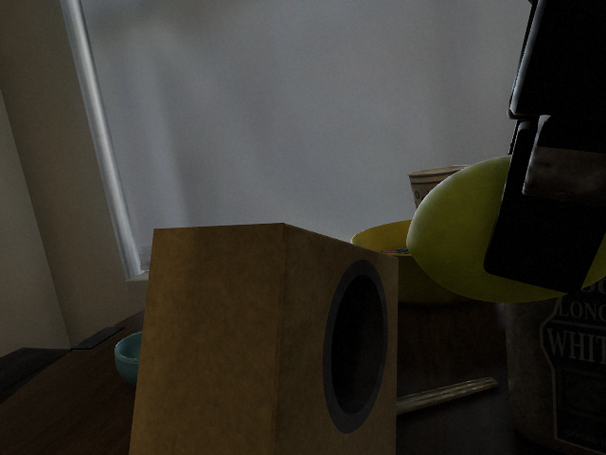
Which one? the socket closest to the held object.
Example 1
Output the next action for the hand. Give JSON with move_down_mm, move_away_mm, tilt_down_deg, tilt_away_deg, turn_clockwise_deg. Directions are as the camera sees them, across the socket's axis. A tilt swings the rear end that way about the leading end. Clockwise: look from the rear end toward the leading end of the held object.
{"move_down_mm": 35.0, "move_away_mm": -0.9, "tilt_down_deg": 7, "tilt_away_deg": 3, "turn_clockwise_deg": 0}
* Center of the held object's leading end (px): (407, 244)
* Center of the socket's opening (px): (361, 342)
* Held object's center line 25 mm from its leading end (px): (483, 233)
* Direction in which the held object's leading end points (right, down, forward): [-0.83, 0.16, 0.53]
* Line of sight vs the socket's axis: 68 degrees
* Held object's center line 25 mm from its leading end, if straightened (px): (485, 243)
